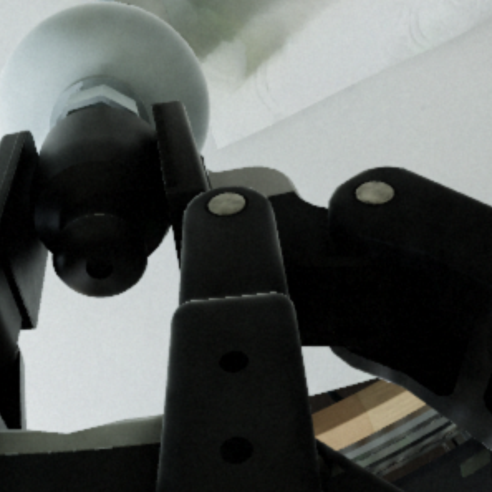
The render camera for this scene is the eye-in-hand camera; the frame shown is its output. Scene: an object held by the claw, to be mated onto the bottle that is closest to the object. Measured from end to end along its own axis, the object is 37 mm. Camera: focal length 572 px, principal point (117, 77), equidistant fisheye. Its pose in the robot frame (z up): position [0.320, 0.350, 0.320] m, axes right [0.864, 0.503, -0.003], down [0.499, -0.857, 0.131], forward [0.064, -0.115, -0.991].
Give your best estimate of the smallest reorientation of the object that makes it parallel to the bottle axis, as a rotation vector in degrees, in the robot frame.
[-10, -6, 0]

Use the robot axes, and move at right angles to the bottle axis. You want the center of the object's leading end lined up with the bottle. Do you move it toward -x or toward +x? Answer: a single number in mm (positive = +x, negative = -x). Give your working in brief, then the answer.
Move to the right ≈ -1.5 mm, along [0.86, 0.50, 0.00]
Move toward the bottom of the picture ≈ -2.8 mm, along [0.50, -0.86, 0.00]
x: -1.5 × 0.86 + -2.8 × 0.5 = -2.7 mm
=> -2.7

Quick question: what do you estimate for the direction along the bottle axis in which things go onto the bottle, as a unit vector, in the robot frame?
[0.00, 0.00, -1.00]

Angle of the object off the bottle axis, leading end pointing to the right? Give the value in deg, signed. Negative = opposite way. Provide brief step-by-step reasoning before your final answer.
Leading end at (103, 163)
30 mm back along its center line: (100, 244)
If it were straight, that would be at (98, 213)
The difference has a component of 1.7 px to the right
At about 5.98 px/mm, that's 1.7 / 5.98 = 0.3 mm
Its rear end leans asin(0.3 / 30) = 1° that way, so its leading end points to the left
=> -1

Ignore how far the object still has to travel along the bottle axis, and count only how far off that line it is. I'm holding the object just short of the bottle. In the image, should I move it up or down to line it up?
up

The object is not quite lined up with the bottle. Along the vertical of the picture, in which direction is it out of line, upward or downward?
Downward

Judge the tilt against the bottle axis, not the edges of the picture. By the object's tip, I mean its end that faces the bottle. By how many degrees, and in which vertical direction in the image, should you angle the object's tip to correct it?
11° down

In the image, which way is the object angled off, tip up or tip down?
Tip up
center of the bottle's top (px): (97, 144)
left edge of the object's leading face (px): (39, 163)
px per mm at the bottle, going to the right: 4.5

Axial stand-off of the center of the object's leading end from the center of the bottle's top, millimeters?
Can't tell exactly from nearly end-on: probably 0 to 13 mm. A side view would settle it.
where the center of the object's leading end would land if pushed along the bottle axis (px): (103, 156)
